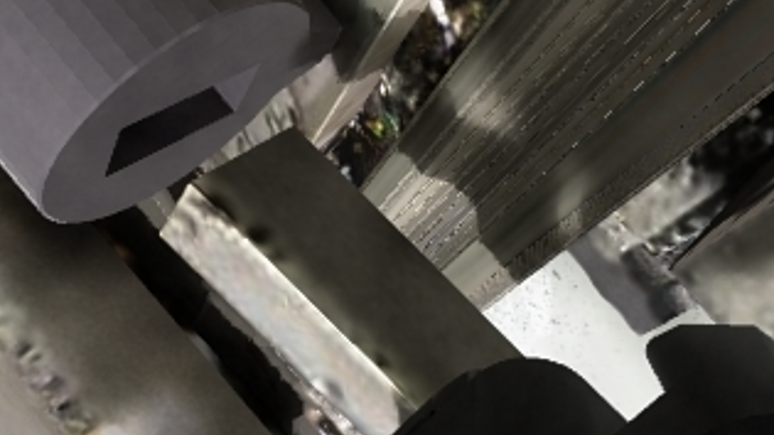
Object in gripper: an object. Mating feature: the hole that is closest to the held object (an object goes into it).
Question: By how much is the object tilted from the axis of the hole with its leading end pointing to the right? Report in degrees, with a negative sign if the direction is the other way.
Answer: -5.7
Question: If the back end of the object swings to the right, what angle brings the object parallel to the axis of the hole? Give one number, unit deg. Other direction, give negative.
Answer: -5.7
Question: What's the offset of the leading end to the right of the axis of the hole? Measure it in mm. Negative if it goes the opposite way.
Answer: -0.3
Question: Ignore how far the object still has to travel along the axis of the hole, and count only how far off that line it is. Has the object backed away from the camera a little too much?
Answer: No
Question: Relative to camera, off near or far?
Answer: Near
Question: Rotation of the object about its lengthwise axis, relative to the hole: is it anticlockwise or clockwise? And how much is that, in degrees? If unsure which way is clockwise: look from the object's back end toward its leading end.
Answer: Clockwise, 12.7°
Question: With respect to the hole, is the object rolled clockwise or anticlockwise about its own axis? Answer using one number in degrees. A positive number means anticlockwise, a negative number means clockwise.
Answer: -12.7
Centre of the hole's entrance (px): (184, 119)
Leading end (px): (228, 176)
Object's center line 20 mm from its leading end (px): (307, 254)
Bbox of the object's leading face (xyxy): [157, 123, 294, 234]
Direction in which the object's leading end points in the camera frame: [-0.71, -0.70, -0.04]
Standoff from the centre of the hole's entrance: 15.0 mm
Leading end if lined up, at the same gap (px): (235, 181)
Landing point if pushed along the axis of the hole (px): (175, 111)
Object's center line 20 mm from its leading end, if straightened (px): (299, 262)
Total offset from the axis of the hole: 6.1 mm
